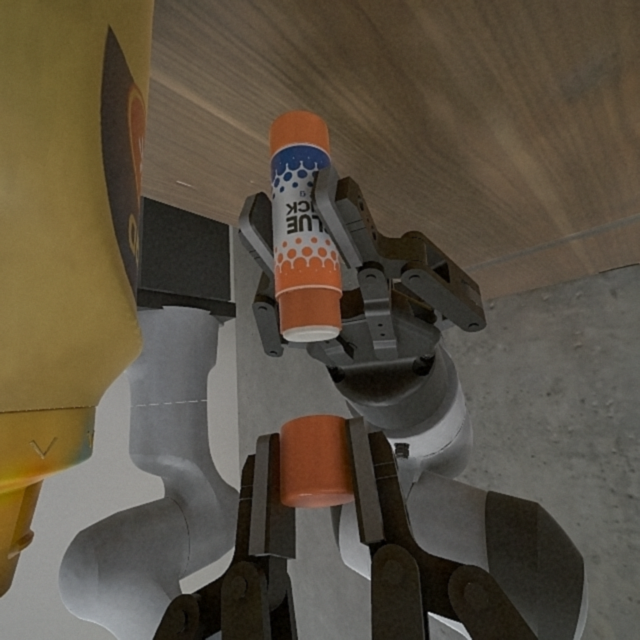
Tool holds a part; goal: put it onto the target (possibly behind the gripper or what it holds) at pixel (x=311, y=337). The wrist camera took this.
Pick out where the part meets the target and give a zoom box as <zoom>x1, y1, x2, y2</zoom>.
<zoom>160, 280, 450, 570</zoom>
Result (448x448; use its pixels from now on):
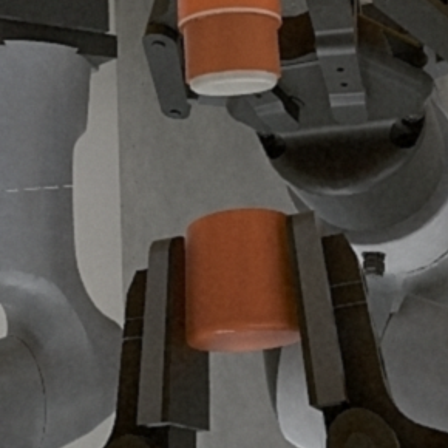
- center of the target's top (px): (234, 89)
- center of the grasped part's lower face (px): (241, 229)
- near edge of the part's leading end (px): (239, 208)
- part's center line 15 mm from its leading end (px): (245, 294)
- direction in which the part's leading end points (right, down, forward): [-0.08, -0.79, 0.60]
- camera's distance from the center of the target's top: 13.6 cm
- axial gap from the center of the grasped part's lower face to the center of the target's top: 35 mm
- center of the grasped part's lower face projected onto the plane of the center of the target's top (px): (231, 89)
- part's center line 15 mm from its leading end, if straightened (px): (245, 294)

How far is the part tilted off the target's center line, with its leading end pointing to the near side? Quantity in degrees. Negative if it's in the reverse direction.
-25

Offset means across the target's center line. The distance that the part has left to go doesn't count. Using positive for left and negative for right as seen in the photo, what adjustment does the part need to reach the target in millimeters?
-1 mm

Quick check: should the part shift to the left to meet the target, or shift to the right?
It should shift to the right.

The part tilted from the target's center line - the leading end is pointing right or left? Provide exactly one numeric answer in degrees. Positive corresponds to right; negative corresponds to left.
0

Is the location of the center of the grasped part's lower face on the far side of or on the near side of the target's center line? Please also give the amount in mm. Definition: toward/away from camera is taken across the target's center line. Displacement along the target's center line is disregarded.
Can't tell exactly from this view: somewhere between 5 mm to the near side and 6 mm to the far side. I'd look again from closer, or from another side.
